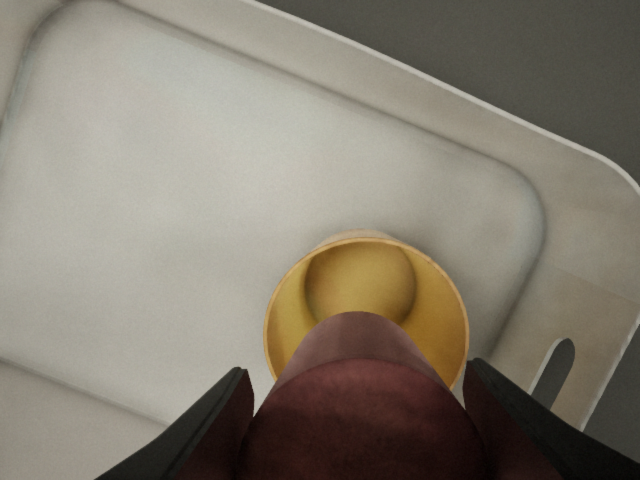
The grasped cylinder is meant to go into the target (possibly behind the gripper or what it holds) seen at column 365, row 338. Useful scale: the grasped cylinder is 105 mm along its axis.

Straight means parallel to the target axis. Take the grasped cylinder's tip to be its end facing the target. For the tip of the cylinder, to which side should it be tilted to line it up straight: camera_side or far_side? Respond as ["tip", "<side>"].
["tip", "camera_side"]
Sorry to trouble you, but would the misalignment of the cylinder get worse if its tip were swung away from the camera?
Yes
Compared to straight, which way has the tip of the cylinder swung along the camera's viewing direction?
Away from the camera
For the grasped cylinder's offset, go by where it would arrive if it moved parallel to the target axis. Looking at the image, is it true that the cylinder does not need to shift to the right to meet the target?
No
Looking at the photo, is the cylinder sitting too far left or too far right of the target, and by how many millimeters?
Too far left, 4 mm
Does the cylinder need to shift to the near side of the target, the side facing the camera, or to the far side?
near
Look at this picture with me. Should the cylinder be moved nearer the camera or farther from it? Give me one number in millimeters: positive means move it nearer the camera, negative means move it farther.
+4 mm
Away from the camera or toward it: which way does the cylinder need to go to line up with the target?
toward
